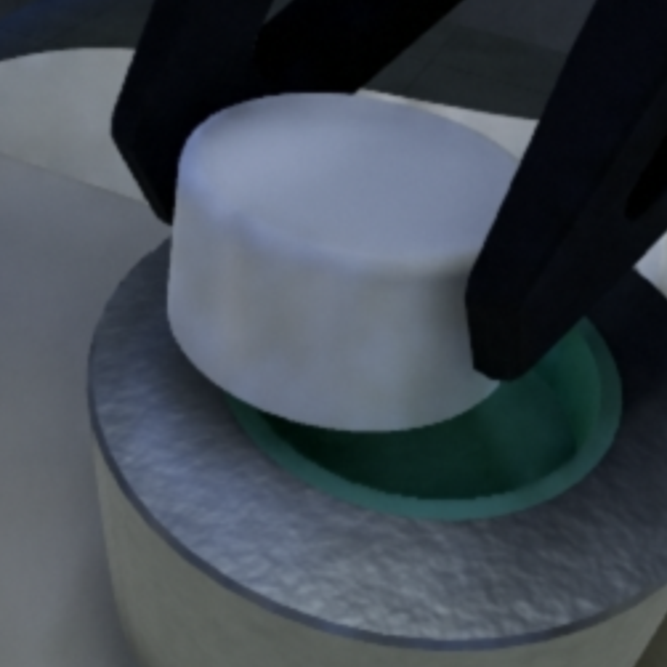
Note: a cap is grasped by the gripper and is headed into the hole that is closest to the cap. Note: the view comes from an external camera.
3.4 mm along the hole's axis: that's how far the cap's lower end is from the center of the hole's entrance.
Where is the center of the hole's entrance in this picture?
(423, 358)

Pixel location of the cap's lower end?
(341, 314)

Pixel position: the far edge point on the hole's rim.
(434, 253)

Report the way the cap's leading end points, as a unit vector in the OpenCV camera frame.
[-0.18, 0.87, 0.46]

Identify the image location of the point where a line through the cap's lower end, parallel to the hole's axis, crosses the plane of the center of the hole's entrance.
(338, 343)

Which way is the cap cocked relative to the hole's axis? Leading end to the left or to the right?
Left

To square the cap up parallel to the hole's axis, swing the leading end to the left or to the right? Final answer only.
Right

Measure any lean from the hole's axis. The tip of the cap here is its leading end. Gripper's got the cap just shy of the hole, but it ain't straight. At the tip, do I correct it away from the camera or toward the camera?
Away

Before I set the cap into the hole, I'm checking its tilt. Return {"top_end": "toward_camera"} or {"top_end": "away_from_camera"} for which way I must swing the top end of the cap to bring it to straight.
{"top_end": "toward_camera"}
